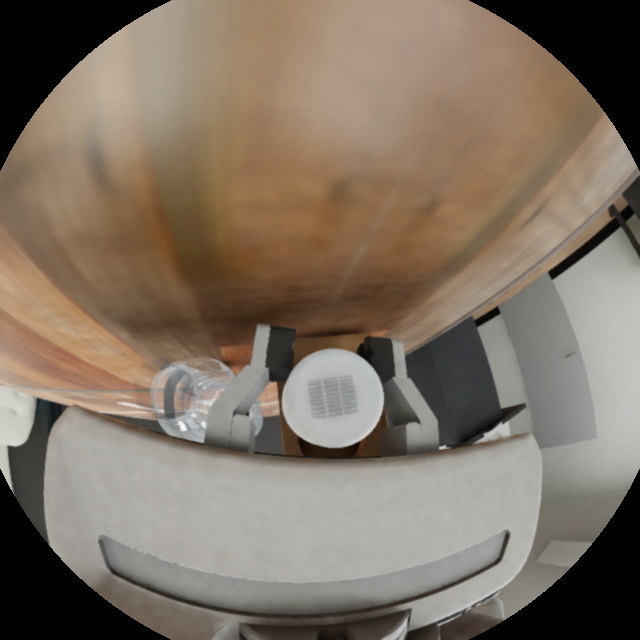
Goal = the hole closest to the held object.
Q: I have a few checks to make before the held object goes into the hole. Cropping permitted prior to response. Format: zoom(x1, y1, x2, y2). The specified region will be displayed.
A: zoom(230, 300, 420, 490)
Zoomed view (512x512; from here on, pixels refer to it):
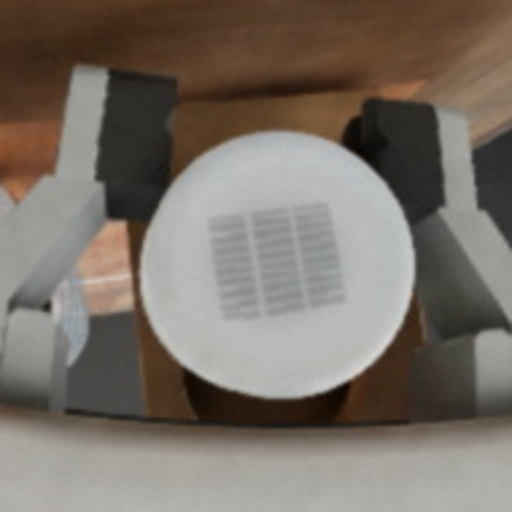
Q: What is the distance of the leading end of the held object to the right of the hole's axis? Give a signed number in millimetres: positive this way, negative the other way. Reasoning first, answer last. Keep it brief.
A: Leading end at [258, 274], hole at [276, 375]
Gap along the axis ≈ 34.3 mm
Pushed straight in, it lands at [236, 287]
Its miss has a component of 40.0 px to the left
Scale that way ≈ 5.22 px/mm
Offset = 40.0 / 5.22 = 7.7 mm
Answer: -7.7
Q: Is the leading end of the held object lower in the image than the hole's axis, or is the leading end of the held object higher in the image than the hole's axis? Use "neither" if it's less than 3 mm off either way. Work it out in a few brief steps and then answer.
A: Leading end at [258, 274], hole at [276, 375]
Gap along the axis ≈ 34.3 mm
Pushed straight in, it lands at [236, 287]
Its miss has a component of 88.1 px toward the top of the picture
Scale that way ≈ 5.1 px/mm
Offset = 88.1 / 5.1 = 17.3 mm
Answer: higher
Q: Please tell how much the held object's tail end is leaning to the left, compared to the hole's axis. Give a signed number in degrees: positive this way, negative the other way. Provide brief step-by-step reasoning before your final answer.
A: Leading end at [258, 274]
10 mm back along its center line: [273, 267]
If it were straight, that would be at [268, 268]
The difference has a component of 5.5 px to the right
At about 7.83 px/mm, that's 5.5 / 7.83 = 0.7 mm
Its tail end leans asin(0.7 / 10) = 4° that way, so its leading end points to the left
Answer: -4
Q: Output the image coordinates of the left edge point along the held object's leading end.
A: [139, 271]
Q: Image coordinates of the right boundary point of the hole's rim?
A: [367, 371]
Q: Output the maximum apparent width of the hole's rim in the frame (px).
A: 185
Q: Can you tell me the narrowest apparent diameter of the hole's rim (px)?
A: 177
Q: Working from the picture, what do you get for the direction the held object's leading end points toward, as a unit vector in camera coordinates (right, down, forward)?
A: [-0.17, 0.41, 0.90]
